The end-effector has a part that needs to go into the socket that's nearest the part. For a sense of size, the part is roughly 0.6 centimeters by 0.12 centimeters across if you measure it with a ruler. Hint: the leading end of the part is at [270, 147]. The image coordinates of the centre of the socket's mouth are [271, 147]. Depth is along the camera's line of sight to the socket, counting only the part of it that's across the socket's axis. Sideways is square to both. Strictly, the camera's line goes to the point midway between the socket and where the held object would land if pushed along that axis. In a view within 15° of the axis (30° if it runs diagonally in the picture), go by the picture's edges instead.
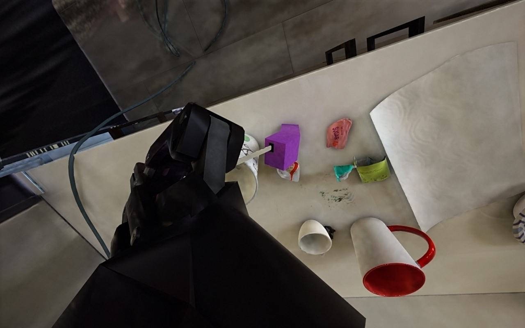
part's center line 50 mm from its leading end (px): [244, 158]
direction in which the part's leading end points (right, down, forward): [0.60, -0.31, 0.73]
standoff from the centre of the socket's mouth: 5.9 mm
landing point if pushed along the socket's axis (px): [273, 146]
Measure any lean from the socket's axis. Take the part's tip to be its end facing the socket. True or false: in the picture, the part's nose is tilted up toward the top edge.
False
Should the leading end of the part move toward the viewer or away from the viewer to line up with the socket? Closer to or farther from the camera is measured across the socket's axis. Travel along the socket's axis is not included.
away
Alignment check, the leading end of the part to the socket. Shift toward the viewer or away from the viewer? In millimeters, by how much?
away, 4.5 mm
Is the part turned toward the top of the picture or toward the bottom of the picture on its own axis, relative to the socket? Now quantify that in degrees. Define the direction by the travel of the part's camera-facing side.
Hard to tell from this view: probably between 11.0° up and 56.0° down. A closer look or another angle would help.
